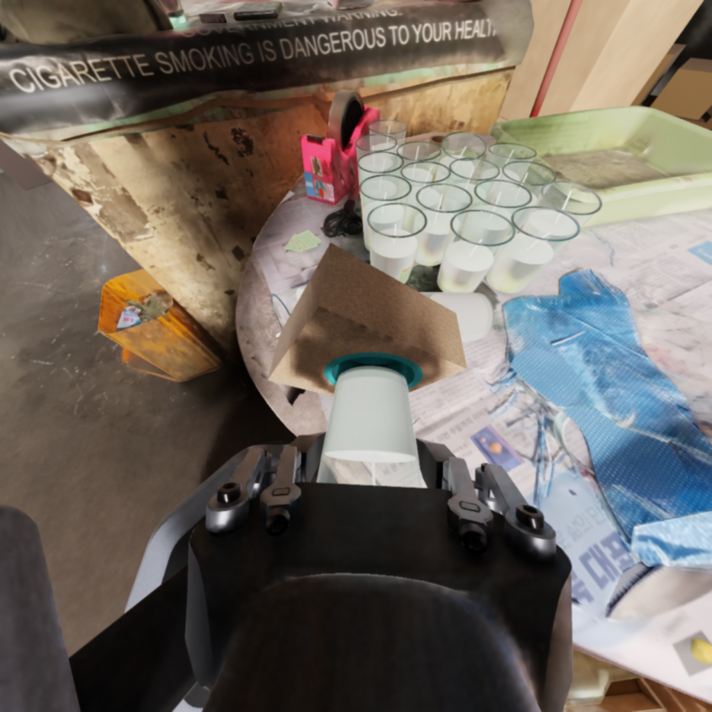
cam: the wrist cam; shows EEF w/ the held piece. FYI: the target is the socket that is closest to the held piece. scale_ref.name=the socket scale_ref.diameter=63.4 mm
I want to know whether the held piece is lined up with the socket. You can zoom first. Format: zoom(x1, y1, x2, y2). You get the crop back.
zoom(280, 340, 460, 520)
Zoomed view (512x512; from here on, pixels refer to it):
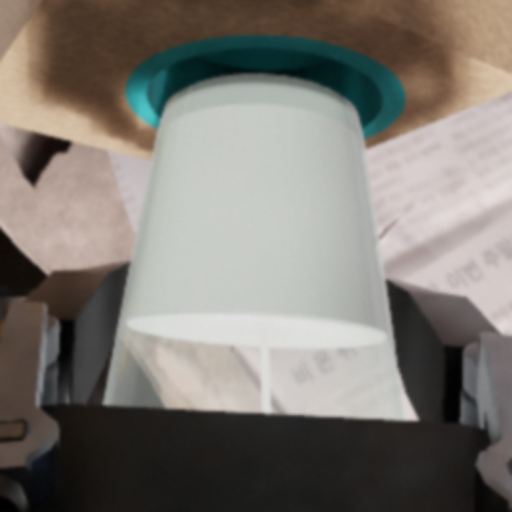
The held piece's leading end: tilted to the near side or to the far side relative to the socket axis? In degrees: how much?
0°
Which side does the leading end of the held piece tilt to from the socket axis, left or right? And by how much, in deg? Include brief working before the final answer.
Leading end at (260, 115)
50 mm back along its center line: (254, 309)
If it were straight, that would be at (254, 309)
The difference has a component of 0.5 px right
At about 4.23 px/mm, that's 0.5 / 4.23 = 0.1 mm
Its tail end leans asin(0.1 / 50) = 0° that way
Final answer: 0°
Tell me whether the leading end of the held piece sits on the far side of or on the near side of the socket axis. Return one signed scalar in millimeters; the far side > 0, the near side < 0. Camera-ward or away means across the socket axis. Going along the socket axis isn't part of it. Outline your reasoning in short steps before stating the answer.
Leading end at (260, 115), socket at (263, 105)
Gap along the axis ≈ 1.8 mm
Pushed straight in, it lands at (260, 109)
Its miss has a component of 4.1 px to the far side
Scale that way ≈ 1.51 px/mm
Offset = 4.1 / 1.51 = 2.7 mm
Final answer: +2.7
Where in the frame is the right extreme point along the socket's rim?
(381, 109)
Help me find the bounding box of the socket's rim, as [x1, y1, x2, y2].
[146, 48, 382, 147]
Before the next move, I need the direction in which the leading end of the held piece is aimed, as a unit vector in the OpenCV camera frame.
[0.06, -0.86, 0.50]
